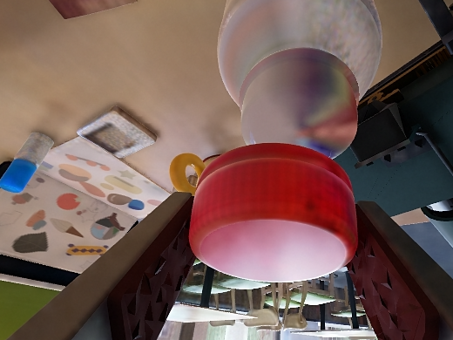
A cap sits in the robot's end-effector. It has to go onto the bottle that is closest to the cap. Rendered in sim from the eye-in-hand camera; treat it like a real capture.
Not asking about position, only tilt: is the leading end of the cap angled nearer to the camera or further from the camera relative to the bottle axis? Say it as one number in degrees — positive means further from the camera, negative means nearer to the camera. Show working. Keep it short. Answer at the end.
If it were straight, the cap would be seen about 60° from end-on
It's seen about 54° from end-on
Its back end leans 60 - 54 = 6° nearer to the camera, so its leading end points further from the camera
=> 6

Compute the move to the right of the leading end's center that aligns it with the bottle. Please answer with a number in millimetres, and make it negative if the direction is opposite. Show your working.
Leading end at [274, 197], bottle at [298, 133]
Gap along the axis ≈ 22.2 mm
Pushed straight on, it lands at [276, 137]
Its miss has a component of 21.3 px to the left
Scale that way ≈ 3.17 px/mm
Offset = 21.3 / 3.17 = 6.7 mm
=> 6.7
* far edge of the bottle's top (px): [295, 168]
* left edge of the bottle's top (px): [240, 133]
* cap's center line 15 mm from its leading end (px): [272, 248]
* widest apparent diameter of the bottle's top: 117 px
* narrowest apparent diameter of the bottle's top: 83 px
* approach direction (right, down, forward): [0.05, -0.85, 0.53]
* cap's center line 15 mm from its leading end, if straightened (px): [271, 250]
